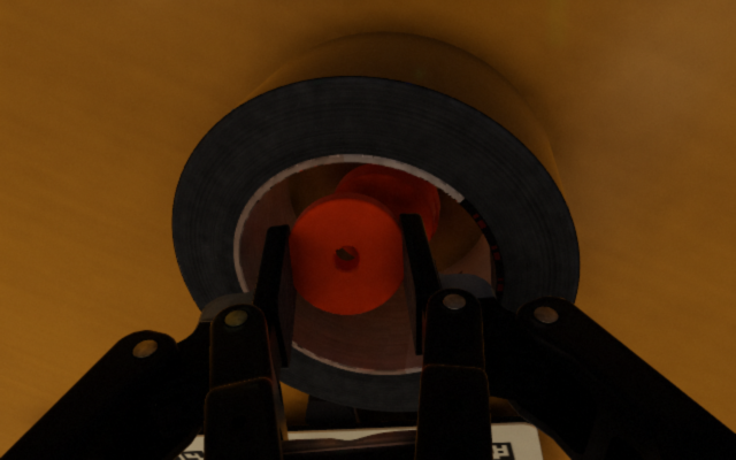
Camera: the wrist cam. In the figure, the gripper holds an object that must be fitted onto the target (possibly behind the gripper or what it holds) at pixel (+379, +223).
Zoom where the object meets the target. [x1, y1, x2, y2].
[180, 100, 450, 370]
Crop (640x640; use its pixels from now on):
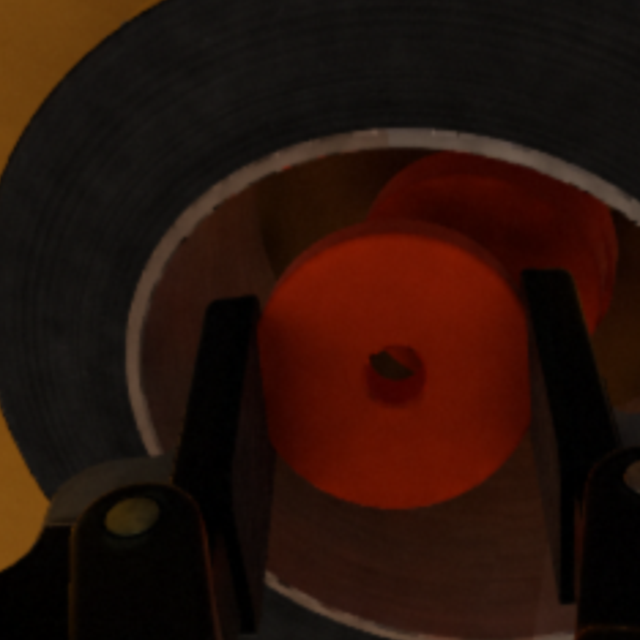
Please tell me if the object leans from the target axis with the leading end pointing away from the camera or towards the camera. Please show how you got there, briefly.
If it were straight, the object would be seen about 37° from end-on
It's seen about 18° from end-on
Its rear end leans 37 - 18 = 19° towards the camera, so its leading end points away from the camera
=> away
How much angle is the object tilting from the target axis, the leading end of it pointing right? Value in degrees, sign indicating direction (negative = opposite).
-6
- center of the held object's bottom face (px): [396, 352]
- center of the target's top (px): [473, 291]
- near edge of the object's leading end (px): [433, 221]
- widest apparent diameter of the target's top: 257 px
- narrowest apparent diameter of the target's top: 212 px
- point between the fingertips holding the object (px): [394, 339]
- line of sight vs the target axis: 33°
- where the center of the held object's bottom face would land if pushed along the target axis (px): [420, 286]
